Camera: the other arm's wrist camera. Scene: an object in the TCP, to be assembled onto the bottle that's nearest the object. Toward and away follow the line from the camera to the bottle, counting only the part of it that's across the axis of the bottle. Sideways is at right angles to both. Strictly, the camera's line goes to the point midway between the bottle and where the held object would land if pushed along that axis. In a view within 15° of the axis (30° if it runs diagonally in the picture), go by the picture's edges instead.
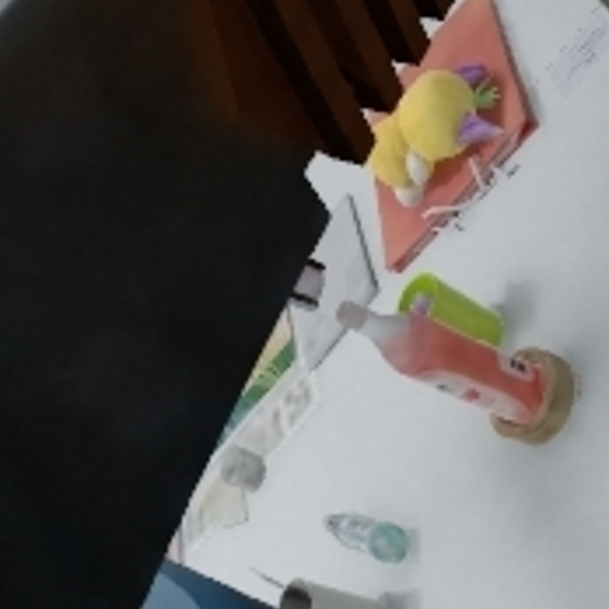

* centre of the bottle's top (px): (342, 310)
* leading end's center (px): (316, 287)
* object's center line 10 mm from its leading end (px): (306, 283)
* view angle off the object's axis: 70°
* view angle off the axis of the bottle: 66°
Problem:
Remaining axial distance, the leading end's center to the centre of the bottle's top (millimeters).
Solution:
Can't tell exactly from this far: probably 0 to 44 mm. A closer look would settle it.
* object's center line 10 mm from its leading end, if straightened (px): (306, 282)
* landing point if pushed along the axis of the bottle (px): (346, 303)
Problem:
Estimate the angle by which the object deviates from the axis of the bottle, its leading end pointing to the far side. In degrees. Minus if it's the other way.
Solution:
-2
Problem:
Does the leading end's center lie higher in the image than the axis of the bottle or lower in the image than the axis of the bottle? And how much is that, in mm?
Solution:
Hard to tell from this view: probably between 11.0 mm higher and 3.0 mm lower. I'd look again from closer, or from another side.
